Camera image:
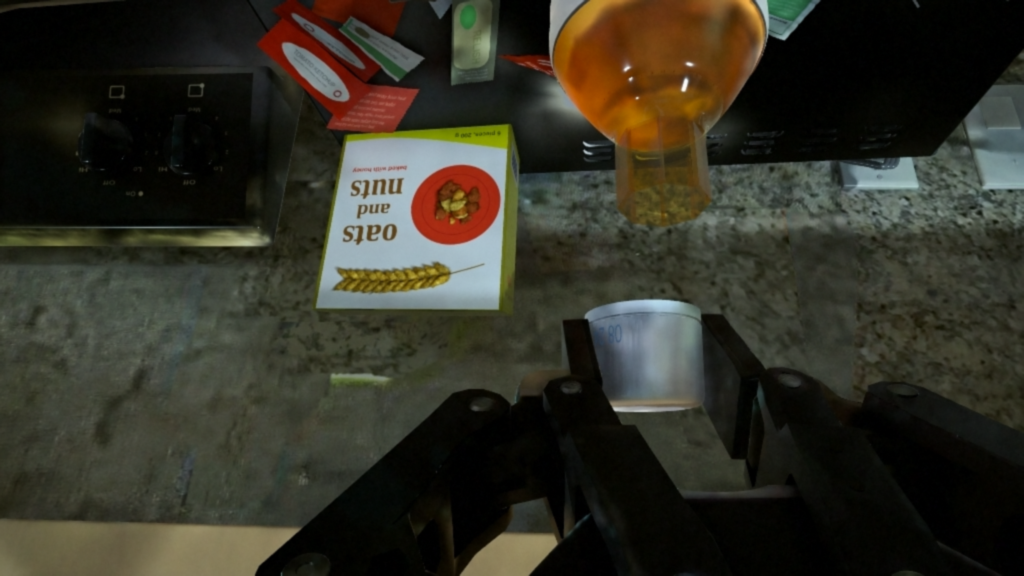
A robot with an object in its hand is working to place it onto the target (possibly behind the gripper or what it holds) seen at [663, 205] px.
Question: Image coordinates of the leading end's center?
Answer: (641, 315)
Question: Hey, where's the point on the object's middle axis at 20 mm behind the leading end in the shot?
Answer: (645, 389)
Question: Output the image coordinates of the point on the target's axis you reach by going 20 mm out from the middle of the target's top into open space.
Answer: (668, 270)
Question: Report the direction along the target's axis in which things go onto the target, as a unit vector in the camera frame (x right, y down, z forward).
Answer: [0.03, -0.92, 0.39]
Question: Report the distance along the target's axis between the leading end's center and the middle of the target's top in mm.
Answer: 30.1 mm
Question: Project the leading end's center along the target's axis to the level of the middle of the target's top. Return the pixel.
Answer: (635, 218)
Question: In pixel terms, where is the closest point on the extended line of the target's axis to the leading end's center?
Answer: (671, 306)
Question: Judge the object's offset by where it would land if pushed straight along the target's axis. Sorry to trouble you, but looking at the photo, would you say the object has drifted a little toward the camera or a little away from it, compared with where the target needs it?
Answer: away
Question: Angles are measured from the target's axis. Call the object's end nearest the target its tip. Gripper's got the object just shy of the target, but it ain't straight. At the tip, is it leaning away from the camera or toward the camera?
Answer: Toward
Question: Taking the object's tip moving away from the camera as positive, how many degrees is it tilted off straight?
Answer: -5.6°
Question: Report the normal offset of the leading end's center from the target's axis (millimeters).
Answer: 9.8 mm
